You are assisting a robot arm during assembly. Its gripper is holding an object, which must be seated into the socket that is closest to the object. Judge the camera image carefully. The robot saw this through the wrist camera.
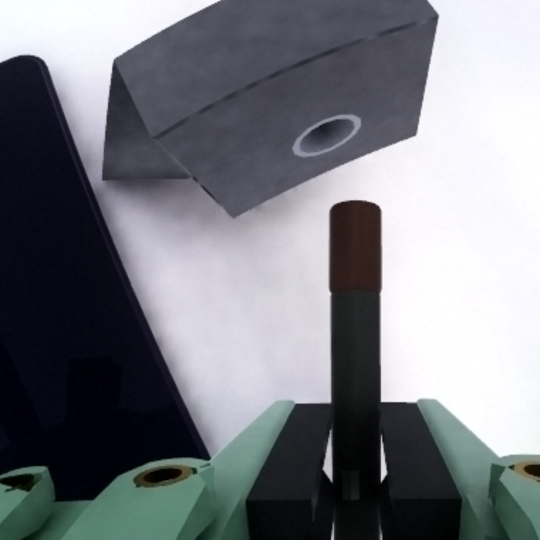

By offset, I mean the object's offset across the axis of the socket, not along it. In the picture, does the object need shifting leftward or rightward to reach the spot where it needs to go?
It needs shifting rightward.

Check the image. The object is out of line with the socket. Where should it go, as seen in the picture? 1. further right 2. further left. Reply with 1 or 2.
1

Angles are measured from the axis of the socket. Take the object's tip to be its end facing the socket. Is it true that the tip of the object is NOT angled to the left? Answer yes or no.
yes

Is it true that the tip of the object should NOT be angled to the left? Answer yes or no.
no

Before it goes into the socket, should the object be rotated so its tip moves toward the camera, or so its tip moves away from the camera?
It should be rotated so its tip moves toward the camera.

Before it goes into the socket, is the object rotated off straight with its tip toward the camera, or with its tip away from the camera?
It's rotated with its tip away from the camera.

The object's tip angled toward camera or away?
away
